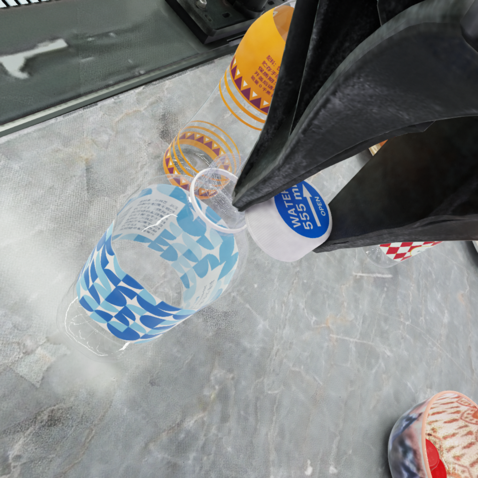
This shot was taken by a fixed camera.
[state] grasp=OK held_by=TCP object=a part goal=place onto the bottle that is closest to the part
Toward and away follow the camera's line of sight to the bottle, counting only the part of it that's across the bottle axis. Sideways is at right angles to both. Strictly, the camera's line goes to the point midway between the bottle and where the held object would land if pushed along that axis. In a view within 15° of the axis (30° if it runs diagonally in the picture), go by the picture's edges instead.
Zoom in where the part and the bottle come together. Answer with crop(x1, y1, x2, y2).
crop(180, 150, 410, 380)
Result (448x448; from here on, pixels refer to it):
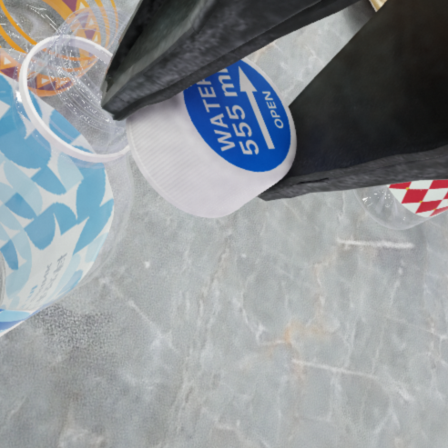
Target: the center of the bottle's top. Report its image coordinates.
(123, 59)
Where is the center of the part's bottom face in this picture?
(191, 146)
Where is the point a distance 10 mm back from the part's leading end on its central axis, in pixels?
(222, 122)
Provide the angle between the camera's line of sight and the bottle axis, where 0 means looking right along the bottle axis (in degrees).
47.8°
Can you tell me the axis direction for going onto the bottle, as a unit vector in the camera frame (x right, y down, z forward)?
[-0.52, 0.42, 0.74]
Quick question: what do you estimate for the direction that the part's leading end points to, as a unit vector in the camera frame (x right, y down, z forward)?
[-0.52, 0.42, 0.74]
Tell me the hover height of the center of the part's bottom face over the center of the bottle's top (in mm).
1.0 mm
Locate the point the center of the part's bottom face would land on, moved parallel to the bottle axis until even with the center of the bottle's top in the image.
(188, 148)
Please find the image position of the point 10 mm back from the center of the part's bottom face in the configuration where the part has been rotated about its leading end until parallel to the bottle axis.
(223, 122)
